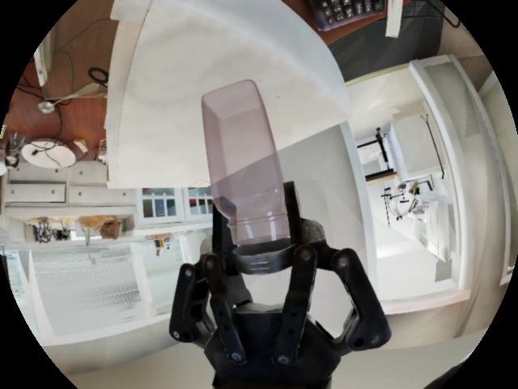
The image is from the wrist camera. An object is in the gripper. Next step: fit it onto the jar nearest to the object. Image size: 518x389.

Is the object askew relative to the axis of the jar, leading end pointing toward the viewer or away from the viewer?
toward
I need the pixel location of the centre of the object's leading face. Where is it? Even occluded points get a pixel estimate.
[263, 245]
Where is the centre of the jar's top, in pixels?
[262, 239]
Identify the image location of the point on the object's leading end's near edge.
[265, 255]
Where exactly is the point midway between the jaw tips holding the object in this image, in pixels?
[256, 193]
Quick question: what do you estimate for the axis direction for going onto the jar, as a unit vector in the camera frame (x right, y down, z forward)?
[-0.16, -0.98, 0.13]
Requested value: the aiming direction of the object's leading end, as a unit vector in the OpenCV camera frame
[-0.17, -0.98, 0.05]
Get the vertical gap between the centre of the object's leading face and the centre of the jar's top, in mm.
4.6 mm
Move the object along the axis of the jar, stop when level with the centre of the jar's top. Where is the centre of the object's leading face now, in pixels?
[262, 238]
